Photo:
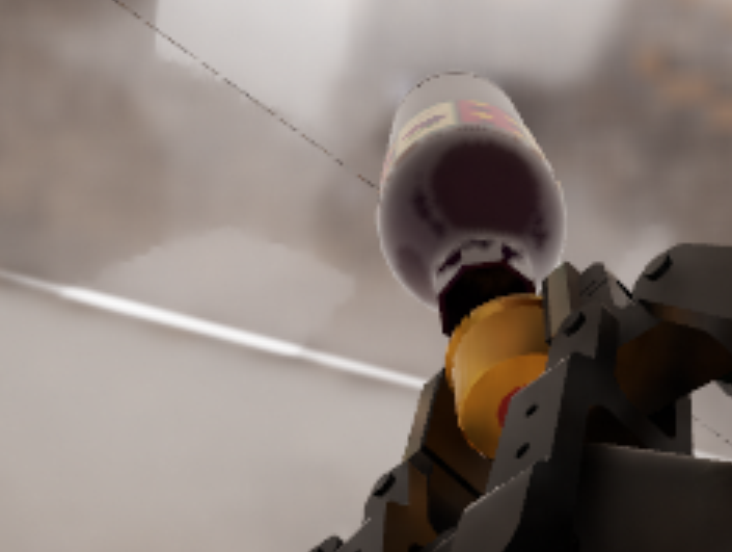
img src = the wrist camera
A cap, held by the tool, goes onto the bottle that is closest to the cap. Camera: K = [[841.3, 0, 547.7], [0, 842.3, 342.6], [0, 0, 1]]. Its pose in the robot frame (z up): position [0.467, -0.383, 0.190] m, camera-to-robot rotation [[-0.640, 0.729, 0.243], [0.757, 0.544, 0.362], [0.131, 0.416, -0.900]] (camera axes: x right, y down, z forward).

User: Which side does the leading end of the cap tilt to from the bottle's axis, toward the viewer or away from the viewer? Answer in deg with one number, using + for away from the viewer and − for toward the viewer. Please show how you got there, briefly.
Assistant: If it were straight, the cap would be seen about 26° from end-on
It's seen about 34° from end-on
Its tail end leans 34 - 26 = 8° away from the viewer, so its leading end points toward the viewer
Answer: -8

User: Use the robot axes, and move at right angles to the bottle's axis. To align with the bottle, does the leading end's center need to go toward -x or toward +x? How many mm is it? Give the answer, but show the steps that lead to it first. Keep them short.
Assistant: Move to the right ≈ -4.7 mm, along [-0.76, 0.65, 0.00]
Move away from the viewer ≈ -2.6 mm, along [0.65, 0.76, 0.00]
x: -4.7 × -0.76 + -2.6 × 0.65 = 1.9 mm
Answer: +x, 1.9 mm

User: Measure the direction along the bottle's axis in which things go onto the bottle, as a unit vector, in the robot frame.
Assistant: [0.00, 0.00, -1.00]

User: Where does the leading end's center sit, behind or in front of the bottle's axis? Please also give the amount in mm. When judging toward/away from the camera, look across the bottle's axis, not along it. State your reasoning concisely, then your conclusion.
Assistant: Leading end at (519, 359), bottle at (488, 308)
Gap along the axis ≈ 26.4 mm
Pushed straight on, it lands at (508, 313)
Its miss has a component of 9.4 px away from the viewer
Scale that way ≈ 3.69 px/mm
Offset = 9.4 / 3.69 = 2.5 mm
Answer: Behind, 2.5 mm

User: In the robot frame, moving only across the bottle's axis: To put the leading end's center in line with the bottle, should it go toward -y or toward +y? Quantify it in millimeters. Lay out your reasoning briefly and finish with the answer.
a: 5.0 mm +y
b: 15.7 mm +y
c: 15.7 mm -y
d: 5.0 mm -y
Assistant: Move to the right ≈ -4.7 mm, along [-0.76, 0.65, 0.00]
Move away from the viewer ≈ -2.6 mm, along [0.65, 0.76, 0.00]
y: -4.7 × 0.65 + -2.6 × 0.76 = -5.0 mm
Answer: d

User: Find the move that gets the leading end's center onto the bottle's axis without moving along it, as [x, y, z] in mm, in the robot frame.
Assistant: [1.9, -5.0, 0.0]

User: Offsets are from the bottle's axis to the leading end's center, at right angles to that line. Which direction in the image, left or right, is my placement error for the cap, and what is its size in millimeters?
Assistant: Right, 4.7 mm

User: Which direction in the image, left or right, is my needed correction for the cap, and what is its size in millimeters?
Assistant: Left, 4.7 mm

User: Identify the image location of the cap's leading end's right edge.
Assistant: (591, 344)

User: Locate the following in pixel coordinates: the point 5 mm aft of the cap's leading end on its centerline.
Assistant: (522, 371)

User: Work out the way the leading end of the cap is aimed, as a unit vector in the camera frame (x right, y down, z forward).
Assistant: [-0.15, -0.52, 0.84]

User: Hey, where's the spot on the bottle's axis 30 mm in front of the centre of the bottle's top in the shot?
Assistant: (497, 360)

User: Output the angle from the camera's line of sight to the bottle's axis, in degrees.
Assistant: 23°

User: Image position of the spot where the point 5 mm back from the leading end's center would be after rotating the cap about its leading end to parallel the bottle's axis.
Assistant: (521, 369)
